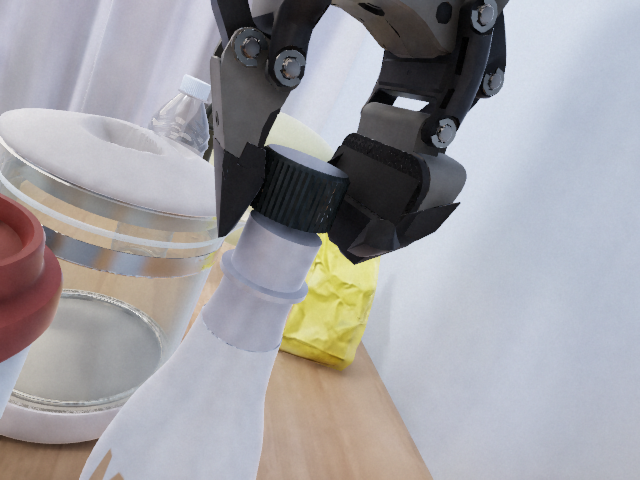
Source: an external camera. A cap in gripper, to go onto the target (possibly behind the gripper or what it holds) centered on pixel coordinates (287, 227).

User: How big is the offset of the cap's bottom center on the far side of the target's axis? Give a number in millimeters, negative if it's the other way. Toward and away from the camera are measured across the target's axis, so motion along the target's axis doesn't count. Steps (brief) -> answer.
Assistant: Bottom at (288, 212), target at (287, 227)
Gap along the axis ≈ 2.8 mm
Pushed straight on, it lands at (285, 219)
Its miss has a component of 5.8 px to the far side
Scale that way ≈ 0.8 px/mm
Offset = 5.8 / 0.8 = 7.2 mm
Final answer: 7.2
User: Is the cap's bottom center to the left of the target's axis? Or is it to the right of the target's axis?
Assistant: left
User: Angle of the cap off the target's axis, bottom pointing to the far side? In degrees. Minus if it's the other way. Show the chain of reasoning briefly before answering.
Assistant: If it were straight, the cap would be seen about 76° from end-on
It's seen about 75° from end-on
Its tail end leans 76 - 75 = 1° to the near side, so its bottom points to the far side
Final answer: 1
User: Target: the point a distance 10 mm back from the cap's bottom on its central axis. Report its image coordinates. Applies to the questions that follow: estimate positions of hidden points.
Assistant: (298, 186)
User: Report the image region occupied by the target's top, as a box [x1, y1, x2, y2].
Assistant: [250, 208, 321, 246]
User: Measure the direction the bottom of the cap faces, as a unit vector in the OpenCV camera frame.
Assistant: [-0.37, 0.88, 0.30]
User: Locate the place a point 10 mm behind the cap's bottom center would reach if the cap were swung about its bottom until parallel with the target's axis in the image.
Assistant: (300, 187)
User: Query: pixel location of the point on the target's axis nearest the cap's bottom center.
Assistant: (290, 219)
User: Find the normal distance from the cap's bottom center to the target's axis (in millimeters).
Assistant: 7.4
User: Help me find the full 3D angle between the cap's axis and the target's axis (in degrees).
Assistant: 3
